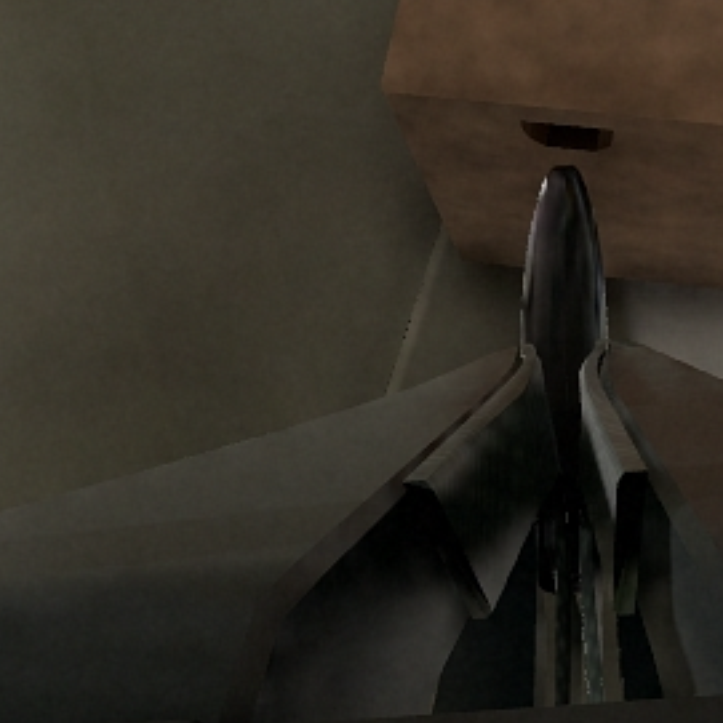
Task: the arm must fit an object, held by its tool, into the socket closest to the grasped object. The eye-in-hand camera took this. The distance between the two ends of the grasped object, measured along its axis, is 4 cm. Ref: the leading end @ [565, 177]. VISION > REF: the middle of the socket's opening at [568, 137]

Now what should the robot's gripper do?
Swing the object's back end 7° left and 15° away from the camera, pivoting on its leading end. Shift the object 3 mm toward the camera. Then guide it straight in.
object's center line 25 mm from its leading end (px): [564, 420]
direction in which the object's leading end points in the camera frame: [-0.01, -0.79, 0.61]
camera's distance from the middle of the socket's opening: 12.8 cm
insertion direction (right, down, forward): [0.14, -0.91, 0.39]
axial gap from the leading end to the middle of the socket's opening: 3 mm
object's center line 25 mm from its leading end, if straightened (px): [522, 441]
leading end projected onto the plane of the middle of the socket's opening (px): [569, 151]
